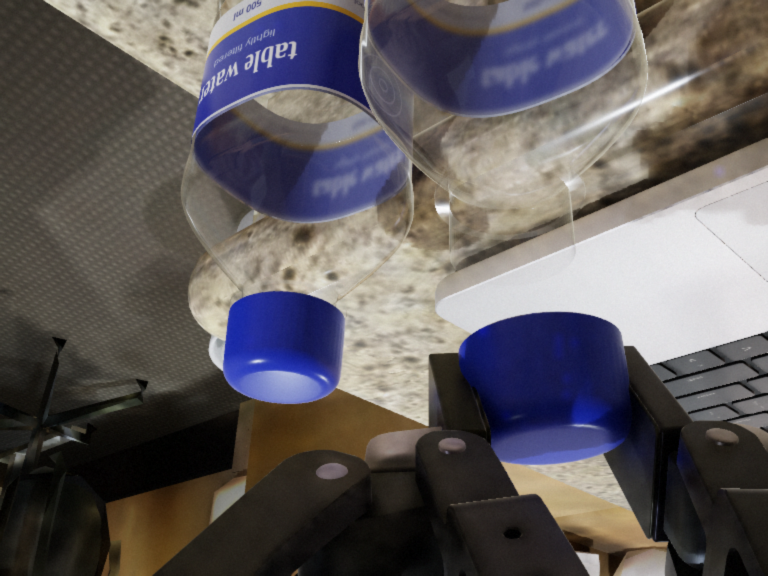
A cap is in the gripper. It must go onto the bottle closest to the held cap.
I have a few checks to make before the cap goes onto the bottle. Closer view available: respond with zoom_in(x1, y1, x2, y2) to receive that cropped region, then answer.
zoom_in(380, 220, 700, 540)
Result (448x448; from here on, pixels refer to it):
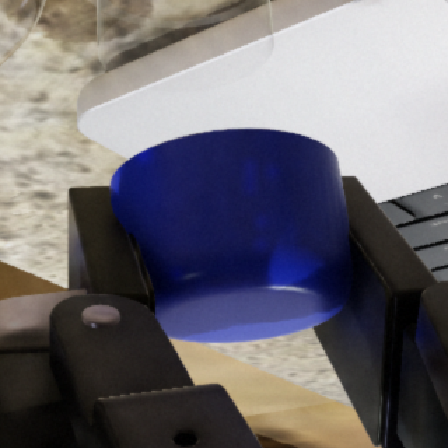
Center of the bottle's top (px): (185, 50)
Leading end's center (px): (222, 177)
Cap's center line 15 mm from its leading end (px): (235, 280)
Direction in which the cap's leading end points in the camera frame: [-0.03, -0.88, 0.47]
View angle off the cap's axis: 67°
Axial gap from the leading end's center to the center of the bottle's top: 20 mm
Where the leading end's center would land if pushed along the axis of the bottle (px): (214, 54)
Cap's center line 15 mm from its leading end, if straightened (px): (229, 280)
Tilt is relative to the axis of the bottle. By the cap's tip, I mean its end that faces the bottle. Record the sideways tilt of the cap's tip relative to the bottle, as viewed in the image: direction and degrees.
Left, 3°
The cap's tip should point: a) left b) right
b
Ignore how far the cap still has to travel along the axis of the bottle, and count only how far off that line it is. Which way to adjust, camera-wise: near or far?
Near.
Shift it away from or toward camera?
Toward
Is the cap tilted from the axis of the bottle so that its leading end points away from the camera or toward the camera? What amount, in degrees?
1° toward
